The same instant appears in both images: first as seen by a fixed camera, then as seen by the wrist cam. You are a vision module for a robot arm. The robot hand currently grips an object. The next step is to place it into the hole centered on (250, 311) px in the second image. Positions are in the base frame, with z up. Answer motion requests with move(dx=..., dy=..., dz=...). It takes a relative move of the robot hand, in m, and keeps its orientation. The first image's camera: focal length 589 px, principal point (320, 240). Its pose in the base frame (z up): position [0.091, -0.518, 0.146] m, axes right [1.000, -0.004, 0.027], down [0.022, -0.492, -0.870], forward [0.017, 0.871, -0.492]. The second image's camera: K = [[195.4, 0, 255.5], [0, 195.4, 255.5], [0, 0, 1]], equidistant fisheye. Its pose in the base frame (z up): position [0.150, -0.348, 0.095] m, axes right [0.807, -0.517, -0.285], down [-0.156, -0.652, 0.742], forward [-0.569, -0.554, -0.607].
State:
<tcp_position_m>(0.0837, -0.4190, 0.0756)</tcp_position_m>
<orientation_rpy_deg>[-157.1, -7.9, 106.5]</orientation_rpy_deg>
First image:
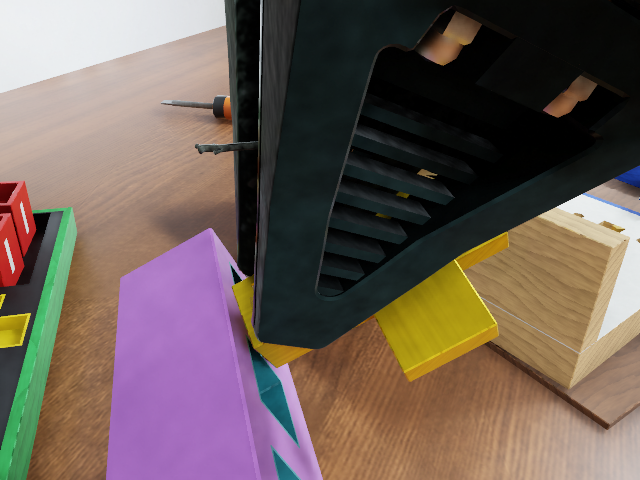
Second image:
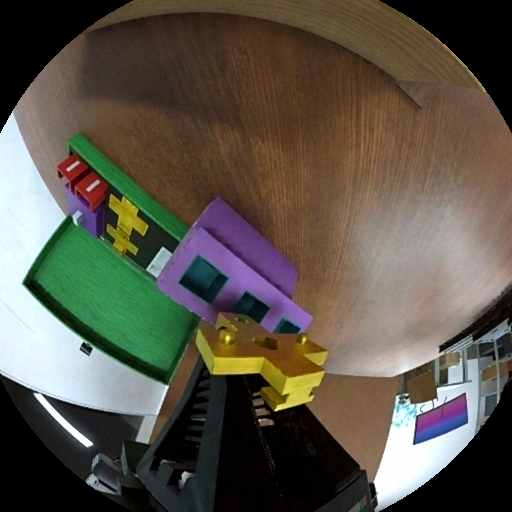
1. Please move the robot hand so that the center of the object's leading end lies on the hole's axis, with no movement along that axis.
move(dx=0.0068, dy=-0.0059, dz=-0.0101)
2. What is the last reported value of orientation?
[-157.1, -7.9, 106.5]
